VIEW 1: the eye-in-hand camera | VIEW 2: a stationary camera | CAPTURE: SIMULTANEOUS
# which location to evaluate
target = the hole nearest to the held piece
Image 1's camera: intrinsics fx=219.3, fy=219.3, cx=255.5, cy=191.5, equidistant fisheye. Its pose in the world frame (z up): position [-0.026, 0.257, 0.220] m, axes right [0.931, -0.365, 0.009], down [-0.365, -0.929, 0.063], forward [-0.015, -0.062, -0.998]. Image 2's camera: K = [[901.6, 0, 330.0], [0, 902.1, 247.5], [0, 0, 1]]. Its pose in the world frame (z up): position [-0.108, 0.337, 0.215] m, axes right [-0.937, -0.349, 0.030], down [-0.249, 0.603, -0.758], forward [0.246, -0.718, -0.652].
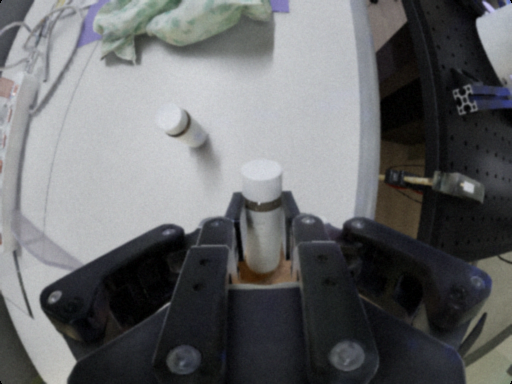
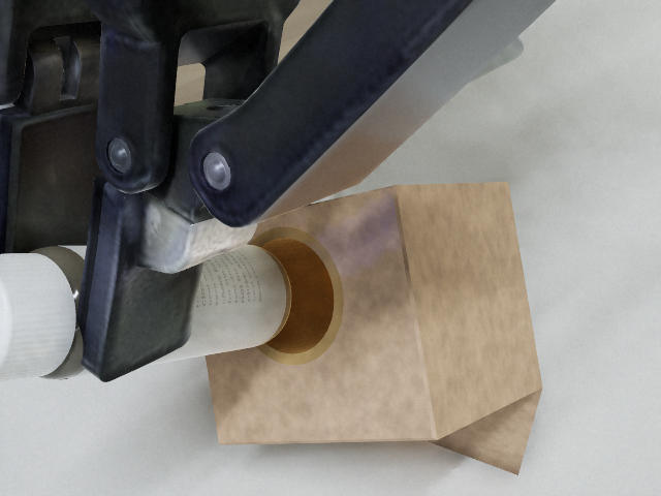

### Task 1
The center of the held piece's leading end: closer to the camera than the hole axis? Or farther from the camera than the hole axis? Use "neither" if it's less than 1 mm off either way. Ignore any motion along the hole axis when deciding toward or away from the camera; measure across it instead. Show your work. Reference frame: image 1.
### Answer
Image 1: leading end at (262, 261), hole at (252, 267)
Image 2: leading end at (253, 295), hole at (286, 296)
Let g be the gap along the axis, d the offset away from image 1's camera, and s the offset to the right in image 1
s ≈ 7.5 mm
In image 1 it looks 4.1 mm out along the axis: 0.64 g + 0.77 d - 0.03 s = 4.1
In image 2 it looks -1.7 mm across the axis (down is positive): 0.78 d - 0.63 s = -1.7
Solving: g = 2.1 mm, d = 3.9 mm
=> farther
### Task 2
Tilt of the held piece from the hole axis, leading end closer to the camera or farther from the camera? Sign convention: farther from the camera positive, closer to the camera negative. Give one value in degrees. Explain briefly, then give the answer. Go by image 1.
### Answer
If it were straight, the held piece would be seen about 41° from end-on
It's seen about 36° from end-on
Its back end leans 41 - 36 = 5° closer to the camera, so its leading end points farther from the camera
=> 5
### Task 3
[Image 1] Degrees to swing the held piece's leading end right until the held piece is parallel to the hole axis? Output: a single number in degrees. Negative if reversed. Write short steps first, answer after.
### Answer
Leading end at (262, 261)
50 mm back along its center line: (262, 210)
If it were straight, that would be at (265, 205)
The difference has a component of 3.2 px left
At about 1.72 px/mm, that's 3.2 / 1.72 = 1.9 mm
Its back end leans asin(1.9 / 50) = 2° that way, so its leading end points right
=> -2
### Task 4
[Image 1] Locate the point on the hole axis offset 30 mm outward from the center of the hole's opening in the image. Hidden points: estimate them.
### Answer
(252, 237)
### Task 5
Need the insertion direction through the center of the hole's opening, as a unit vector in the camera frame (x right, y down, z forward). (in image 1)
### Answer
[-0.01, 0.86, 0.51]
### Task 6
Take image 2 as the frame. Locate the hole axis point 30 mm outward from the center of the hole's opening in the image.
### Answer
(194, 313)
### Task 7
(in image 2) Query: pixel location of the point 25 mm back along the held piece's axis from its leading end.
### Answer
(182, 301)
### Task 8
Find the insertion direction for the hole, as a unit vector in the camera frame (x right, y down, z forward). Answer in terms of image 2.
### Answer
[0.59, -0.07, 0.81]
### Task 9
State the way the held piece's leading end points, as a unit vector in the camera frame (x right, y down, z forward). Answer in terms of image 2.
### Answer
[0.52, -0.01, 0.85]
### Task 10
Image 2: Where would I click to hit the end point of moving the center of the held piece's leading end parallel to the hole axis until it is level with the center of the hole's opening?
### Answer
(258, 294)
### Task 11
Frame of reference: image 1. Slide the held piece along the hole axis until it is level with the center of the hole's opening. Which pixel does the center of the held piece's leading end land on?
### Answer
(262, 263)
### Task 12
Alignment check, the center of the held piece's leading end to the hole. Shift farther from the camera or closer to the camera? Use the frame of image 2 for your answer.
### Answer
closer
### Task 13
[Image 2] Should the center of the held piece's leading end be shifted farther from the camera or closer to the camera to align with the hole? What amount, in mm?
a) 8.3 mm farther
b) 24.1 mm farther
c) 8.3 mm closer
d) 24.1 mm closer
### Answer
c
